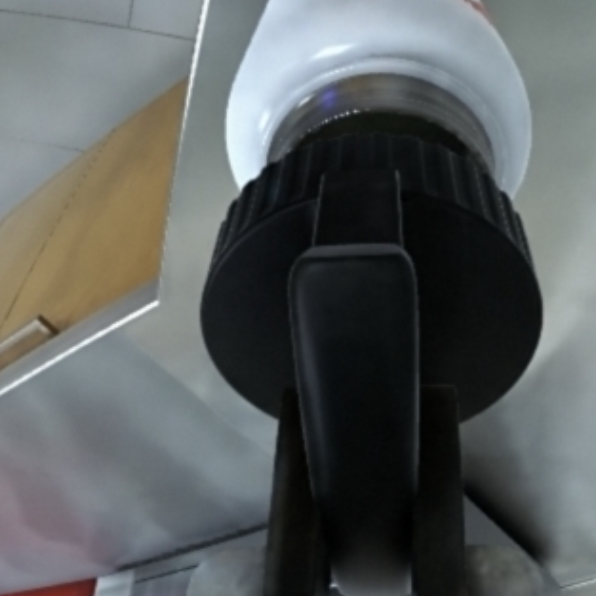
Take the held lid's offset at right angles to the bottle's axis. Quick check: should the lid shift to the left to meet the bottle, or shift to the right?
It should shift to the right.

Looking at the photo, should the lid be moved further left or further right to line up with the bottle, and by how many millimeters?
Further right, 2.7 mm
